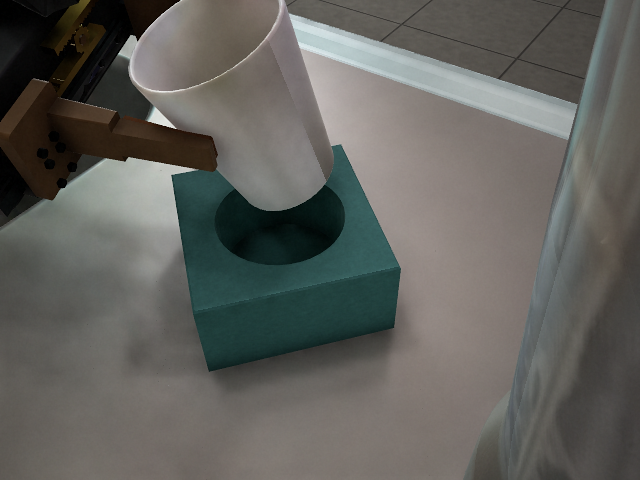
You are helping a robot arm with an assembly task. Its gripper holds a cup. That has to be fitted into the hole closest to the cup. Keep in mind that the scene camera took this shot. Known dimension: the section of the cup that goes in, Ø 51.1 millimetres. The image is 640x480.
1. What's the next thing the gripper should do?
Swing the cup's top 20° to the right and 5° further from the camera, pivoting on its lower end. Move the cup 5.0 mm to the left and 17.9 mm nearer to the camera. Then guide it straight in.
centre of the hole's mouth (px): (279,216)
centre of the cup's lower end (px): (287,172)
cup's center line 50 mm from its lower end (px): (236,87)
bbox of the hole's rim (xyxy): [214, 174, 345, 265]
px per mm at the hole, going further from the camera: 1.6
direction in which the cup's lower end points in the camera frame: [0.35, 0.56, 0.75]
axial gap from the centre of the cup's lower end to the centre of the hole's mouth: 9.5 mm
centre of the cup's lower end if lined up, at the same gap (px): (278,200)
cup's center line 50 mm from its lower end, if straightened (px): (280,71)
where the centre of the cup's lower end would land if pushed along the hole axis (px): (289,188)
